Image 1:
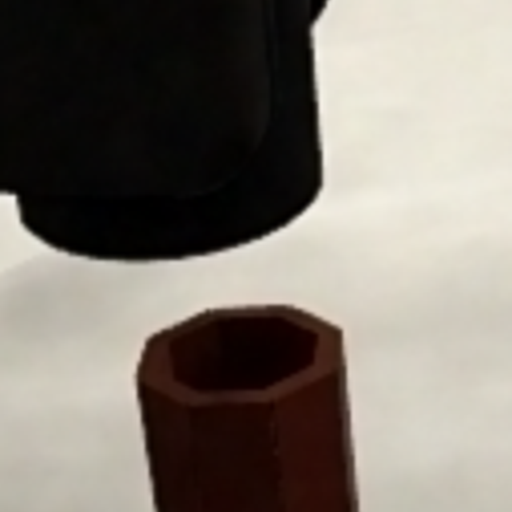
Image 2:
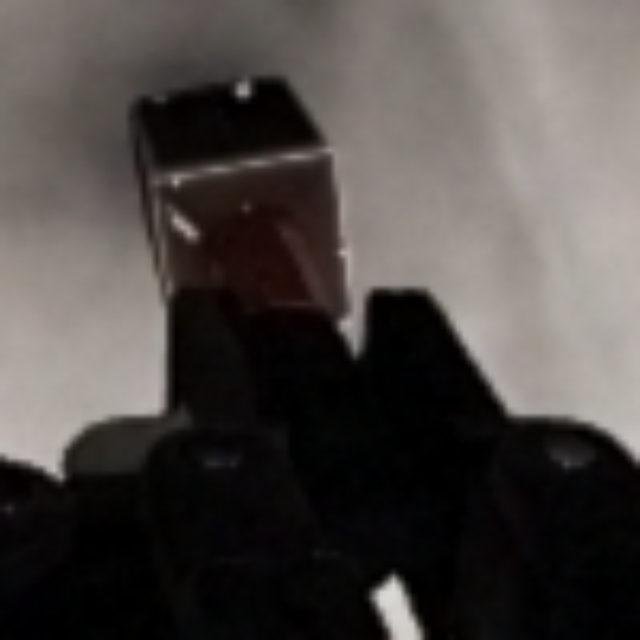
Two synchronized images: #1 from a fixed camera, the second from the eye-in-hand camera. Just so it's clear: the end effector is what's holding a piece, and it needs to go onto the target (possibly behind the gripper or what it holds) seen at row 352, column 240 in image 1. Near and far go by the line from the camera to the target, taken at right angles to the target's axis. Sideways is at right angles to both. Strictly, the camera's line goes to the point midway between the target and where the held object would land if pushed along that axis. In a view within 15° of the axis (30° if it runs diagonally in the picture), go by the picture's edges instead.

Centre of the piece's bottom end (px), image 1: (171, 195)
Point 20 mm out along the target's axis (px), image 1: (200, 24)
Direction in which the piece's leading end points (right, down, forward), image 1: [0.10, 0.85, 0.52]
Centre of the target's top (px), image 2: (294, 348)
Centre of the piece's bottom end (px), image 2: (281, 374)
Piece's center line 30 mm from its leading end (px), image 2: (327, 506)
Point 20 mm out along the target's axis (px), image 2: (323, 421)
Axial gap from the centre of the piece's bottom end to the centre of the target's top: 11.6 mm
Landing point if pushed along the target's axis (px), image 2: (267, 334)
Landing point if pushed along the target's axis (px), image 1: (196, 381)
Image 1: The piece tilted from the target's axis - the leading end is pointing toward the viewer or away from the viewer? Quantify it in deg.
0°
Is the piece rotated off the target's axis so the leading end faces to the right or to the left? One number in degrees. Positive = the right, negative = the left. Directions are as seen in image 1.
-1
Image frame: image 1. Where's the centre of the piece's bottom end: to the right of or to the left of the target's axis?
Left
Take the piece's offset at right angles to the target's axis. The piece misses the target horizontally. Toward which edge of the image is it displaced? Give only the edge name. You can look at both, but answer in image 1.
left
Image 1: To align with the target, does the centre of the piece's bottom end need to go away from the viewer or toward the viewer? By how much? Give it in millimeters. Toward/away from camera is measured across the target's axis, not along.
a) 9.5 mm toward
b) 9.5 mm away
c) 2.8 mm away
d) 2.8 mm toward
c
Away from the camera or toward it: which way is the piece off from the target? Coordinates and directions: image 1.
toward
